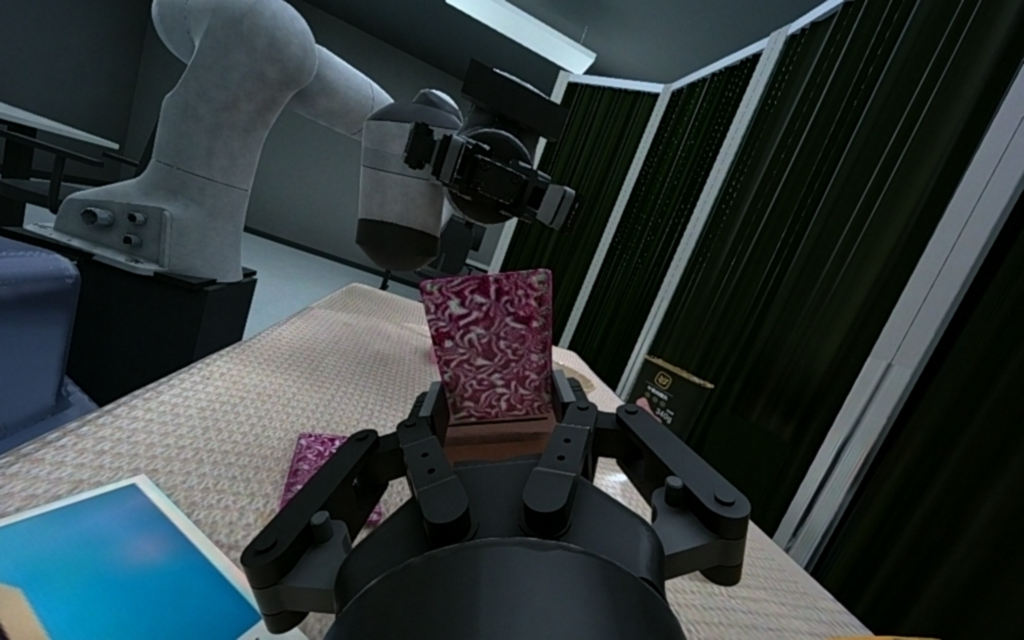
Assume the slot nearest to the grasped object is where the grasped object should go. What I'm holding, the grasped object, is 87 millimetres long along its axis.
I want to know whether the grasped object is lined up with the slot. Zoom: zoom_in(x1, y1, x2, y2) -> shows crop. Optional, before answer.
zoom_in(320, 260, 560, 500)
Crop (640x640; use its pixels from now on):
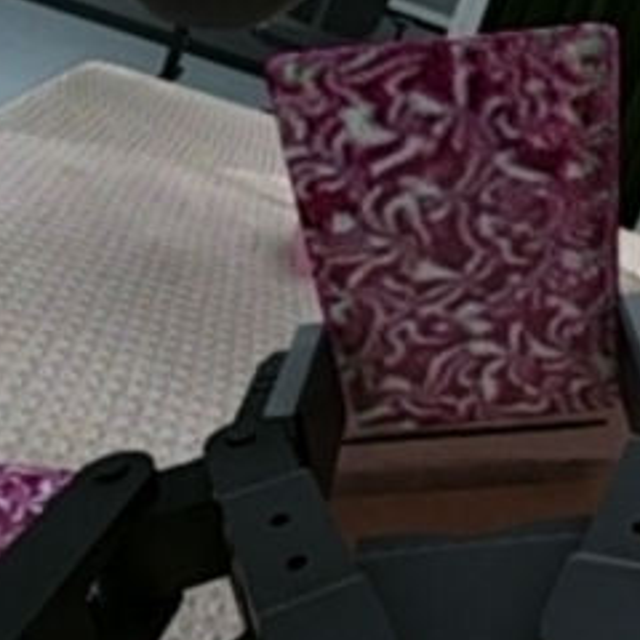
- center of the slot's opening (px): (472, 432)
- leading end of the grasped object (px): (485, 420)
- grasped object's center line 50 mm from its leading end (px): (462, 226)
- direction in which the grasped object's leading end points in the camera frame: [0.07, 0.84, 0.53]
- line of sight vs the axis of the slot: 34.2°
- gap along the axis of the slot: 6.4 mm
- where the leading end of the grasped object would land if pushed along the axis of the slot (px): (486, 437)
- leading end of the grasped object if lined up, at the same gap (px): (471, 414)
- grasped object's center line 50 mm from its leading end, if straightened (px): (476, 250)
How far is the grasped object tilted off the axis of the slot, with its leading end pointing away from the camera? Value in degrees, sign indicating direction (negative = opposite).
-7.8
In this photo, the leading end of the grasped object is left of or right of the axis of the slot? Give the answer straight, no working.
right
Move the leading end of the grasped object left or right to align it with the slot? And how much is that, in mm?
left, 2.9 mm
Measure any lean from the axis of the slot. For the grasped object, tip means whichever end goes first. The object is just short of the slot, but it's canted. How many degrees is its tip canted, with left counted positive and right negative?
-2.4°
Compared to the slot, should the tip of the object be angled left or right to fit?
Left.
